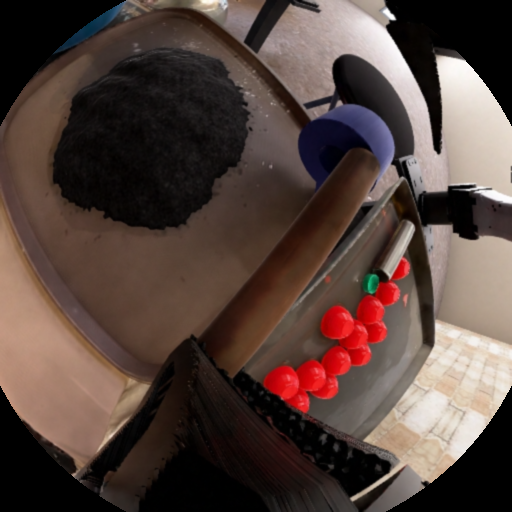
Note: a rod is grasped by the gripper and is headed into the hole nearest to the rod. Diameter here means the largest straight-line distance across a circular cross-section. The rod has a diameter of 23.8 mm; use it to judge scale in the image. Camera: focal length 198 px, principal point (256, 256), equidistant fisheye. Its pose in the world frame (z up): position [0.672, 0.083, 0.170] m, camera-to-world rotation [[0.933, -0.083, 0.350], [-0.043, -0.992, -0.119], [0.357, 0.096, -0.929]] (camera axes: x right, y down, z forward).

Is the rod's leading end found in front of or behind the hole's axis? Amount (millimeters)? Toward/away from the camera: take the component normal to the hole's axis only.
in front, 21.0 mm

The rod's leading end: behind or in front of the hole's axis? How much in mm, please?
in front, 21.0 mm

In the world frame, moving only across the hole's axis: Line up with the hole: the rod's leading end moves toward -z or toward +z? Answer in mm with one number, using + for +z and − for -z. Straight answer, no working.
-24.4

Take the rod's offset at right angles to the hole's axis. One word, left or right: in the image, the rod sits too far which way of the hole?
right

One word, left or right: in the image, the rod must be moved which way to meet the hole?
left

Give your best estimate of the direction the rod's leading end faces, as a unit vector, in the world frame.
[0.72, 0.69, -0.04]

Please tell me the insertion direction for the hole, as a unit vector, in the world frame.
[0.77, 0.64, 0.00]

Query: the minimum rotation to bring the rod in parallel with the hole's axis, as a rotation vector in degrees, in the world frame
[2, -2, -4]

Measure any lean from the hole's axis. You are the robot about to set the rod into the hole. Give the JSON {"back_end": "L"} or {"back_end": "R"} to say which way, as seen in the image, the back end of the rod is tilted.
{"back_end": "R"}

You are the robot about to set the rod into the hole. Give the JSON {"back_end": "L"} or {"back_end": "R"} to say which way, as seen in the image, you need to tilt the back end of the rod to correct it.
{"back_end": "L"}
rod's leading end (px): (363, 163)
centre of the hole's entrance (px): (334, 162)
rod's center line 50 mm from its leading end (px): (327, 215)
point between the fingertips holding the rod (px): (202, 359)
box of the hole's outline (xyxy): [318, 145, 351, 177]
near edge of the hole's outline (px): (343, 151)
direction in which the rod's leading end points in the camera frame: [0.63, -0.75, 0.21]
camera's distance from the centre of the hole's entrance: 14.8 cm
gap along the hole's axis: 3.2 mm
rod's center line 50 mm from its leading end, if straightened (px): (320, 210)
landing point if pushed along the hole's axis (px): (365, 161)
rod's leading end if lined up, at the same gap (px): (332, 164)
